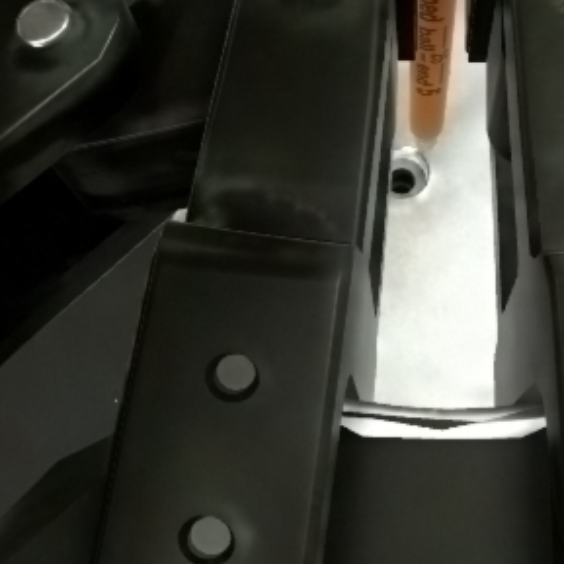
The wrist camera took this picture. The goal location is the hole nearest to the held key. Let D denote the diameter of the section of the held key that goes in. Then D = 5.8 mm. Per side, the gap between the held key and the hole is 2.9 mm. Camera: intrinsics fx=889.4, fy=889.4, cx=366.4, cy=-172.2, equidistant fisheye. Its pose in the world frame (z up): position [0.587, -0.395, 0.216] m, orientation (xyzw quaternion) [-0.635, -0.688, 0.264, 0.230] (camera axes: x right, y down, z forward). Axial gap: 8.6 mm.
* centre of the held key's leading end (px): [425, 142]
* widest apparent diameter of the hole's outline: 51 px
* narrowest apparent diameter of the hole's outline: 47 px
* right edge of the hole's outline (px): [427, 174]
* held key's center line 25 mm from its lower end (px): [427, 97]
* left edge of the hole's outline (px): [376, 170]
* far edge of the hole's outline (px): [404, 148]
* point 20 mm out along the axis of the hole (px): [403, 142]
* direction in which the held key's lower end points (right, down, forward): [0.04, 0.66, 0.75]
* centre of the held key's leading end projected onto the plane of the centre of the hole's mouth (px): [423, 155]
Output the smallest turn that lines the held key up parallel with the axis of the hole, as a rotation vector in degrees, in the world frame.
[-1, 1, 0]
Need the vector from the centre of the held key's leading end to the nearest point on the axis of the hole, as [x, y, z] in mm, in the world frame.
[4.6, -4.7, 0.0]
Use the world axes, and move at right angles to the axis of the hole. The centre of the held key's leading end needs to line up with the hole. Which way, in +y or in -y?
-y
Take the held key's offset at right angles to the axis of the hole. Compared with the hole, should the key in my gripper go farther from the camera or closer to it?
It should go closer to the camera.
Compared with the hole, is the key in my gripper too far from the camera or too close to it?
It's too far from the camera.
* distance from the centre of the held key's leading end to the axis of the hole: 6.6 mm
